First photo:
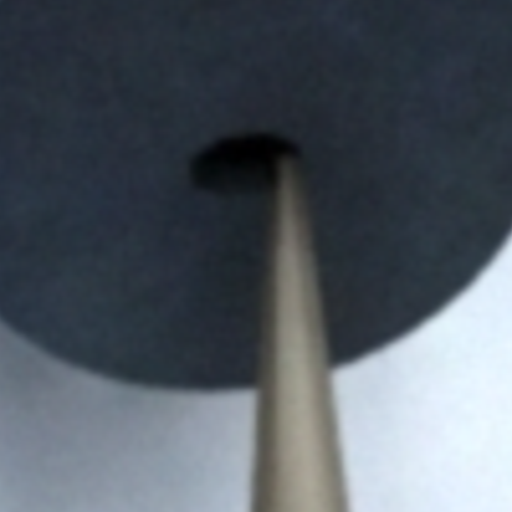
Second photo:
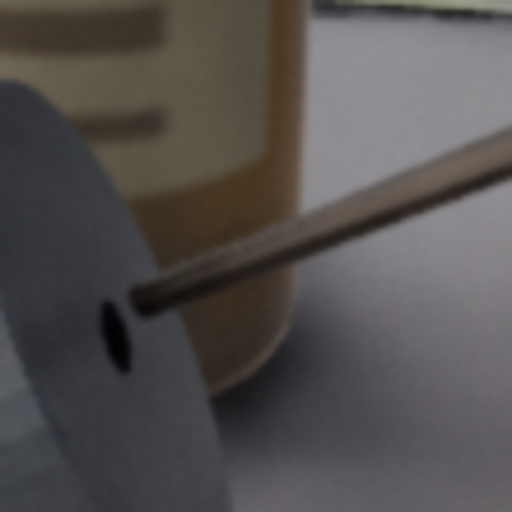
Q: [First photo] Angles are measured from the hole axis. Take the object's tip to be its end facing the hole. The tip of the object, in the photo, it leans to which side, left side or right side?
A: right
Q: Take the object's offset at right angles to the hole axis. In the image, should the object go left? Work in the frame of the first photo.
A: Yes
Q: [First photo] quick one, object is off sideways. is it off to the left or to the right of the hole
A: to the right
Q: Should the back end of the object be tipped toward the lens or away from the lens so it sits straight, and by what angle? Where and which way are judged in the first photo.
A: Away from the lens, 5°
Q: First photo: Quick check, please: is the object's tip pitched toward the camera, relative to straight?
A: No
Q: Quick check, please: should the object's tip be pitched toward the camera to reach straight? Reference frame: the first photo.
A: Yes
